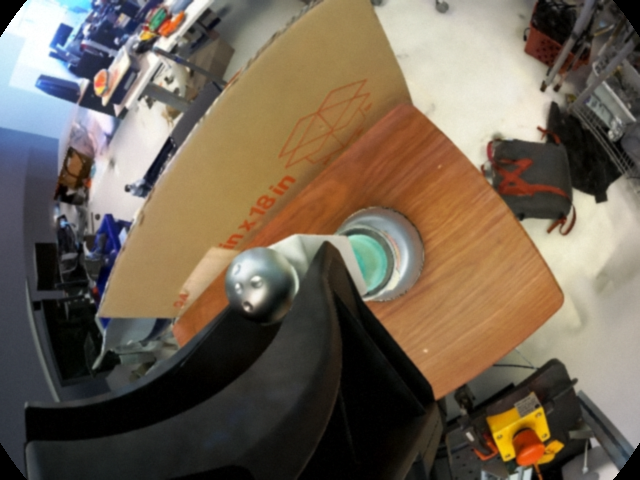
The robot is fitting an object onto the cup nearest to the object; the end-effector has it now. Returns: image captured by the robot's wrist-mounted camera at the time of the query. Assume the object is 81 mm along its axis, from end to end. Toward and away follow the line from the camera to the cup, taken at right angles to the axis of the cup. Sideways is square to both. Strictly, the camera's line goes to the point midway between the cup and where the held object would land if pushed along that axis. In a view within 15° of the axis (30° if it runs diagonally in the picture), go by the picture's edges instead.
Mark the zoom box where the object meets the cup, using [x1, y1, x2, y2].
[210, 170, 400, 360]
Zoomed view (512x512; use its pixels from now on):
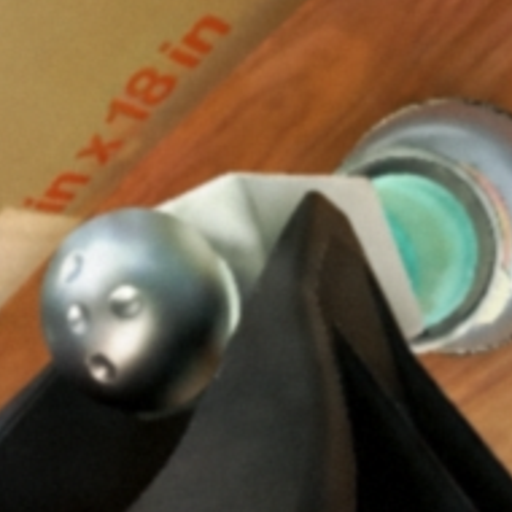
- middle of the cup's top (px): (330, 278)
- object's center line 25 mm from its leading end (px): (278, 288)
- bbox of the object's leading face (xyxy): [233, 174, 428, 379]
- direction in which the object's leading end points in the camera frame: [0.39, 0.06, 0.92]
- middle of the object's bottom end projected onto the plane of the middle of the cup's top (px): (330, 279)
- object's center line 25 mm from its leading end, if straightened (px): (281, 296)

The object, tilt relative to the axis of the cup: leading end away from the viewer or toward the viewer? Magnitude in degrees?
0°

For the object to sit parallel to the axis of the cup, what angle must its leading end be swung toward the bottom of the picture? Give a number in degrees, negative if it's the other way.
-4

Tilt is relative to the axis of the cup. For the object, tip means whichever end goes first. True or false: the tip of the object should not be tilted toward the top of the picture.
False

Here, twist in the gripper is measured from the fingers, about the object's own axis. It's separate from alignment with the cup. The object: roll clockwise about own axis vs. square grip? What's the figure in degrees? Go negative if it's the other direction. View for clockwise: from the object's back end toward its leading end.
1
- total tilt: 4°
